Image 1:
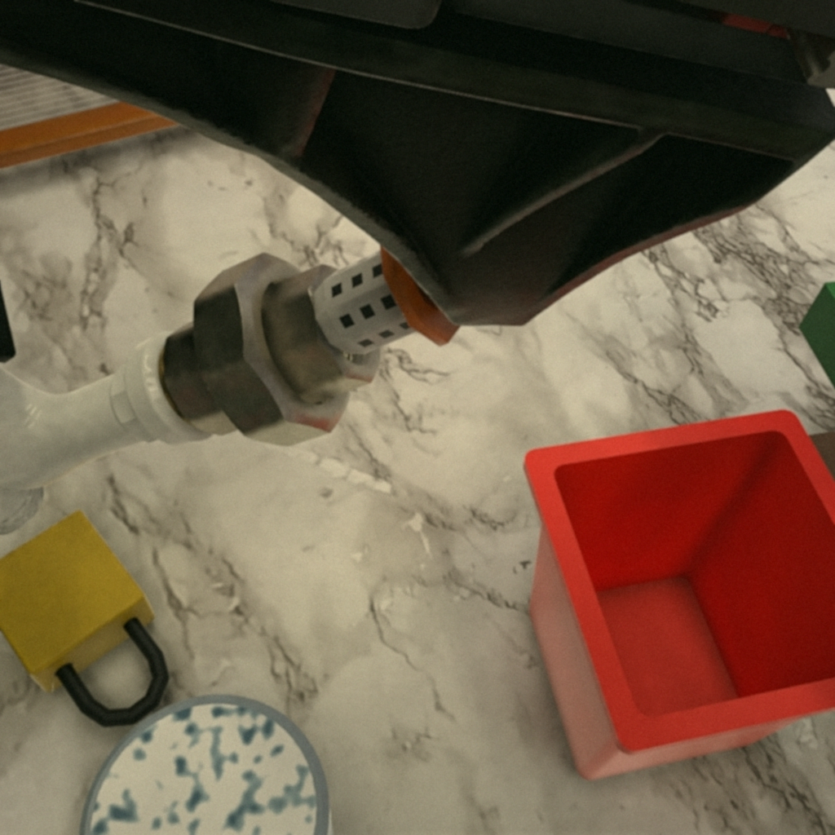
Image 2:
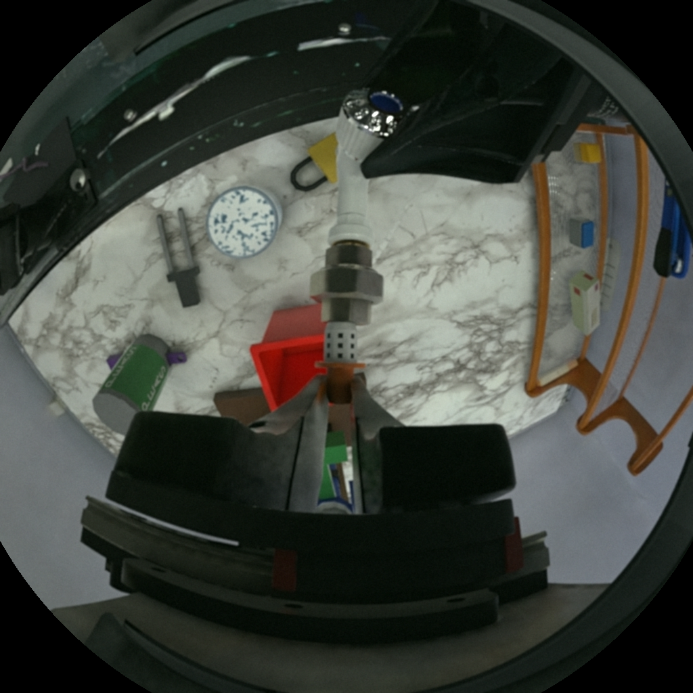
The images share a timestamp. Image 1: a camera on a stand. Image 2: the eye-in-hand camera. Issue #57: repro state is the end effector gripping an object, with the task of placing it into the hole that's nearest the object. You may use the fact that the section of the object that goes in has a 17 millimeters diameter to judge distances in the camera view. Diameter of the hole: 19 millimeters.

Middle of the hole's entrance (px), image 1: (350, 322)
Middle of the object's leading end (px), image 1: (335, 319)
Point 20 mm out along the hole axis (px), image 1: (431, 291)
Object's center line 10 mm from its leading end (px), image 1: (374, 301)
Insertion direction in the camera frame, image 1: [-0.86, 0.28, 0.42]
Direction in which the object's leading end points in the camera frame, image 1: [-0.83, 0.31, 0.46]
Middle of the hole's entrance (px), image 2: (346, 324)
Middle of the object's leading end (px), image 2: (341, 323)
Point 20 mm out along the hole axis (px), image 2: (344, 360)
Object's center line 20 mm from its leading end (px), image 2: (340, 361)
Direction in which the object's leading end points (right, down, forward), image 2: [0.02, -1.00, 0.05]
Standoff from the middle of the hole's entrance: 0.4 mm
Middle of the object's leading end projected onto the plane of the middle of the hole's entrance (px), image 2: (341, 322)
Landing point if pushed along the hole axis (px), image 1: (333, 319)
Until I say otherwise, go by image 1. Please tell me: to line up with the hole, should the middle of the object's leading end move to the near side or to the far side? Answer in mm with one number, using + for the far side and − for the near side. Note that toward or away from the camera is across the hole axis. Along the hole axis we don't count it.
6.9
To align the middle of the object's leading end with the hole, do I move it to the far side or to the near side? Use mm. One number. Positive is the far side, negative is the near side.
6.9
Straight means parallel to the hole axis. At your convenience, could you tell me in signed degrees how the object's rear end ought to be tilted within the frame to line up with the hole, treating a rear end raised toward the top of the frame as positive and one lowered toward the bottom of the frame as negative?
-3°
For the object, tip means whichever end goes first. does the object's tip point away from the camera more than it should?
yes
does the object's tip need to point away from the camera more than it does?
no
